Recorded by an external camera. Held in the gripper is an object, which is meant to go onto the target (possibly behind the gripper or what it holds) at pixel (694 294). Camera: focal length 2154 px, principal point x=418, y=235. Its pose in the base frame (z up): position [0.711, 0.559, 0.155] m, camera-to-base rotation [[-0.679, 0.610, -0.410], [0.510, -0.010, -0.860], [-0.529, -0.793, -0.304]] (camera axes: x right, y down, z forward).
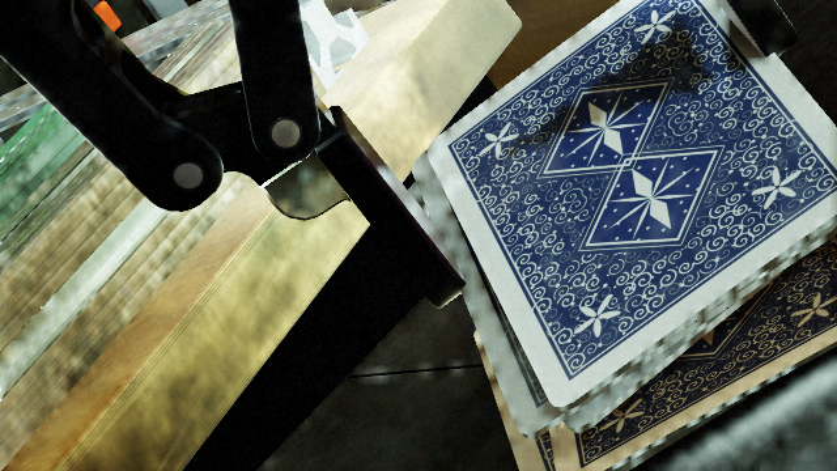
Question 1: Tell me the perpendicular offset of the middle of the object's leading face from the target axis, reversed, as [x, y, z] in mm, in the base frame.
[0.9, 4.4, 0.0]

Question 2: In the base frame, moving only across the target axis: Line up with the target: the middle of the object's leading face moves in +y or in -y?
+y

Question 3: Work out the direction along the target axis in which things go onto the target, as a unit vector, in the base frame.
[0.00, 0.00, -1.00]

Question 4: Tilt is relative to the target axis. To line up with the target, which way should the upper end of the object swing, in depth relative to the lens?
Away from the lens

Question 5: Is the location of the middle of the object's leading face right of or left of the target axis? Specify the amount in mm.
Left, 1 mm

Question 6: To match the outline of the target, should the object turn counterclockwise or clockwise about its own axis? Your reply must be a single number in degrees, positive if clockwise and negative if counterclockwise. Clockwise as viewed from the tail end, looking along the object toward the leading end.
6

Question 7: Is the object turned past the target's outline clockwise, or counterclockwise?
counterclockwise

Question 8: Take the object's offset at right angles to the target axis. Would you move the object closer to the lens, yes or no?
Yes

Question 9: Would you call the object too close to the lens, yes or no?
No

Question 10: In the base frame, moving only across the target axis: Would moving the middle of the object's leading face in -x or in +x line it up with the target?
+x

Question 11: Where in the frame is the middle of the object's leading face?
x=621, y=194

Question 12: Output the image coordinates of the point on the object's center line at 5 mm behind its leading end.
x=607, y=176

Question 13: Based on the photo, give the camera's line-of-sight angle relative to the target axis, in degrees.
67 deg

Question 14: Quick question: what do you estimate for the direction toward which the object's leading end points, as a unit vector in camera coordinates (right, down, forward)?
[0.56, 0.62, 0.55]

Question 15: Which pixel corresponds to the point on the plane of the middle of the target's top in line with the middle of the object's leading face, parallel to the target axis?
x=682, y=290
